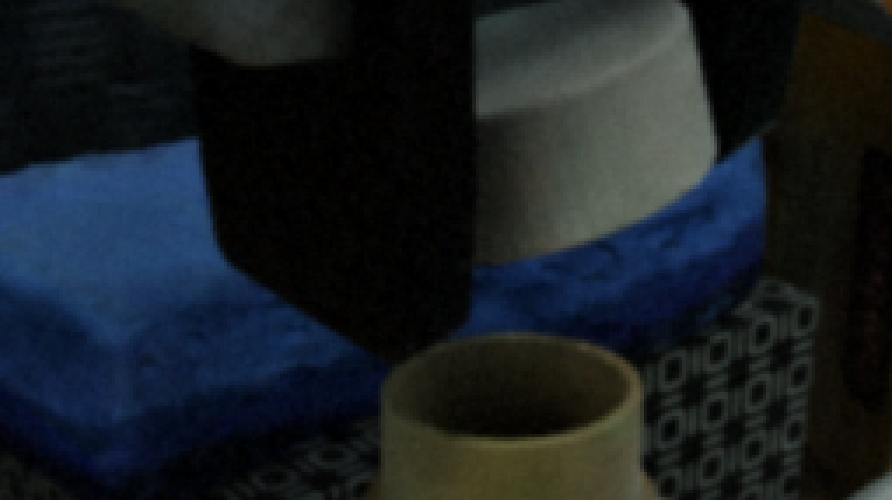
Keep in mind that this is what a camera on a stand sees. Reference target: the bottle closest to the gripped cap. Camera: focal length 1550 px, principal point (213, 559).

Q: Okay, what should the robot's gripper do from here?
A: Swing the gripped cap's top 13° to the right, pivoting on its leading end. Shift the gripped cap 1.9 mm to the left and 1.1 mm toward the viewer. Then guide it straight on.
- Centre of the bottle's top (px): (509, 384)
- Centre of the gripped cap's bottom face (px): (535, 193)
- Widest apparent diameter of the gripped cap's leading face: 362 px
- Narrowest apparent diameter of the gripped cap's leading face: 123 px
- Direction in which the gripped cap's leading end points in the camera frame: [0.31, 0.82, 0.49]
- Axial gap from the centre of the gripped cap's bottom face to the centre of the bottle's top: 15.9 mm
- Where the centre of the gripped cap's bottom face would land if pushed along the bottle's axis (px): (533, 378)
